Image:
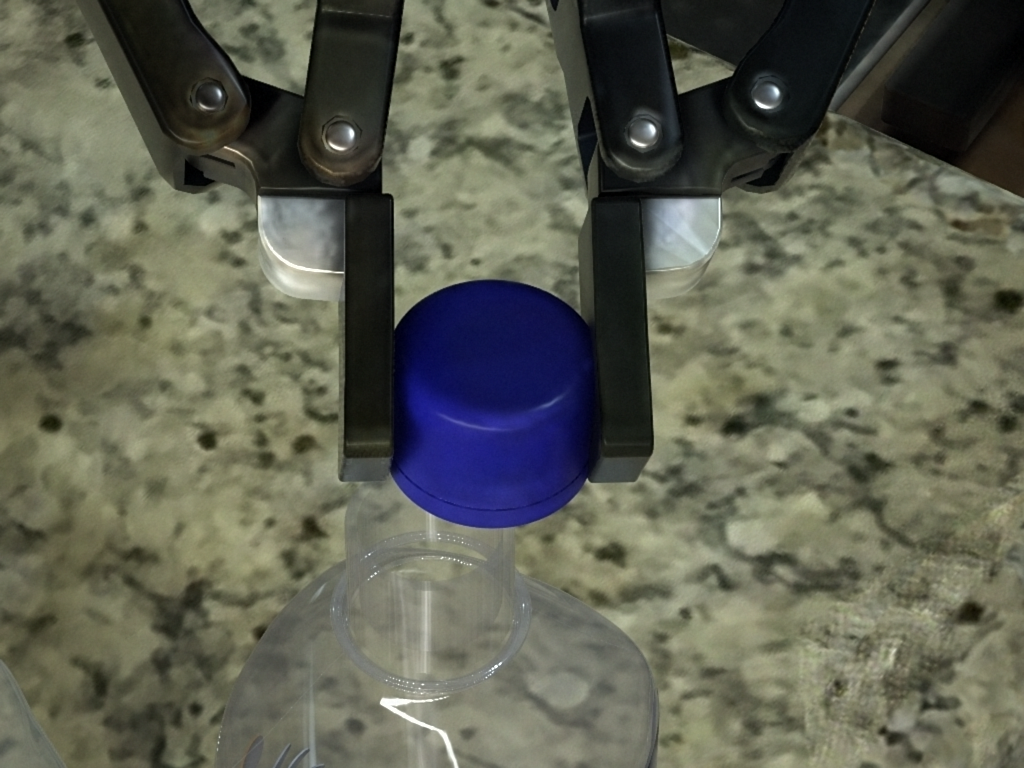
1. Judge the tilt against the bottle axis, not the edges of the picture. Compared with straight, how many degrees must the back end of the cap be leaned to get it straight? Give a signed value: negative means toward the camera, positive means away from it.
-2°
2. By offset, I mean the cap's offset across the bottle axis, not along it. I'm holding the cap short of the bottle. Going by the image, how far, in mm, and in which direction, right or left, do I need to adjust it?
8.4 mm, left
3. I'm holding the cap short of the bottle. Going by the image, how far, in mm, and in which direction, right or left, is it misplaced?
8.4 mm, right
